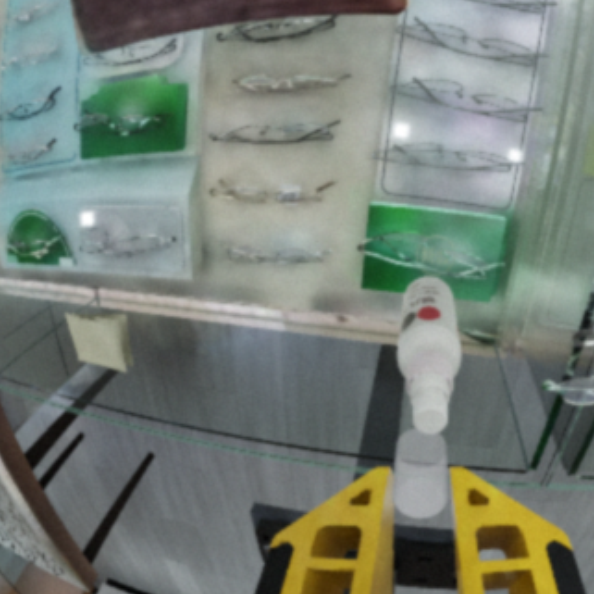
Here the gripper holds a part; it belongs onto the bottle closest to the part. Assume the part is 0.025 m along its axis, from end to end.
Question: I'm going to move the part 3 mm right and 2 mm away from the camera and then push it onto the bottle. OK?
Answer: Not yet. Swing the part's rear end 6 degrees away from the camera, pivoting on its leading end. Then make that move, and guide it straight on.

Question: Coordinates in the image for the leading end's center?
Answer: (421, 448)

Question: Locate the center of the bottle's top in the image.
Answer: (430, 422)

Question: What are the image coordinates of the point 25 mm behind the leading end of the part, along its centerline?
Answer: (419, 501)

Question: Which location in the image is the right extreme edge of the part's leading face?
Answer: (446, 448)

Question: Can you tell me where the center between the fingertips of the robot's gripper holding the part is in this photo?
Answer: (418, 473)

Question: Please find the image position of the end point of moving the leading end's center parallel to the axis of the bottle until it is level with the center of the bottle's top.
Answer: (422, 418)

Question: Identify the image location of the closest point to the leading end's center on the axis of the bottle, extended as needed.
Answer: (429, 452)

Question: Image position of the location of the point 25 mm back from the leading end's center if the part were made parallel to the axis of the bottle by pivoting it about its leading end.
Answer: (419, 507)
